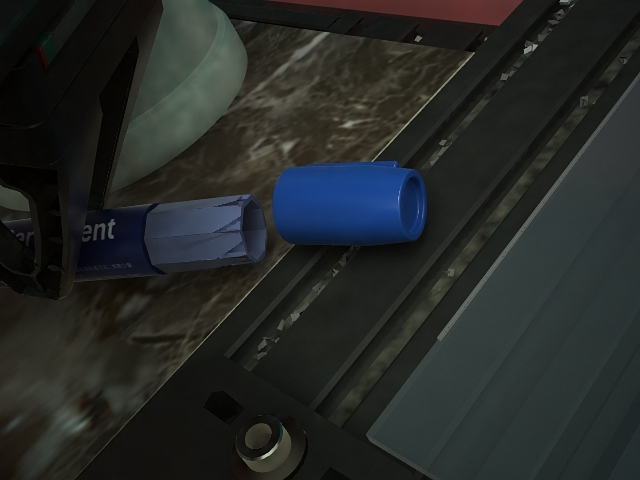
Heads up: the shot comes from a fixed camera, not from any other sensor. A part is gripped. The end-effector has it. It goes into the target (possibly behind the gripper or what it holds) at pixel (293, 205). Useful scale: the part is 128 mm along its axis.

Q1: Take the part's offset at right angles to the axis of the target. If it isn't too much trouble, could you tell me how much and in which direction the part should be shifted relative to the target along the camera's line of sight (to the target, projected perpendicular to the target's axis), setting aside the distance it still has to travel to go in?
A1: 9.9 mm away from the camera
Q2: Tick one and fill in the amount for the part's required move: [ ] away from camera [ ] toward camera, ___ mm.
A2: Away from camera, 9.9 mm
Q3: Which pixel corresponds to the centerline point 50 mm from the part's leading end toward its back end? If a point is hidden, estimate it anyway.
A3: (92, 245)
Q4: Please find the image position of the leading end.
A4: (254, 229)
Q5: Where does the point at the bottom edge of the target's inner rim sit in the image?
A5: (292, 241)
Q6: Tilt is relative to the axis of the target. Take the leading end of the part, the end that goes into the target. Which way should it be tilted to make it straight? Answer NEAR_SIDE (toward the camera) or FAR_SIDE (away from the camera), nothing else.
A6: NEAR_SIDE
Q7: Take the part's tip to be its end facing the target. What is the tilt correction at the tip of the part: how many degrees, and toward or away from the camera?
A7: 11.7° toward the camera
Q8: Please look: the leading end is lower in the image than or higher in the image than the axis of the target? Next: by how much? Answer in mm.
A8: Lower, 6.3 mm
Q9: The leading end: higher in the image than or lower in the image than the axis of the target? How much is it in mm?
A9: Lower, 6.3 mm
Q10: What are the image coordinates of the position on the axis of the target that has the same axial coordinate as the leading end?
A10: (275, 205)
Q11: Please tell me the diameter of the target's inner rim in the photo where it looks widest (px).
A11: 71 px
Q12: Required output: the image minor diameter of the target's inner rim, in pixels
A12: 37 px
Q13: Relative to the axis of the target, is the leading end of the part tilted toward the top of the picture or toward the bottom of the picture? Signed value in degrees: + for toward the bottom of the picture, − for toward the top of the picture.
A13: -6.0
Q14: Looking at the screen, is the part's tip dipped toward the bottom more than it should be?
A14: No
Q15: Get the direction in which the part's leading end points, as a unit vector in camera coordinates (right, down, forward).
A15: [0.95, -0.09, -0.31]
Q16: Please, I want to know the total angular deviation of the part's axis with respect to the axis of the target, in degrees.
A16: 13.1°
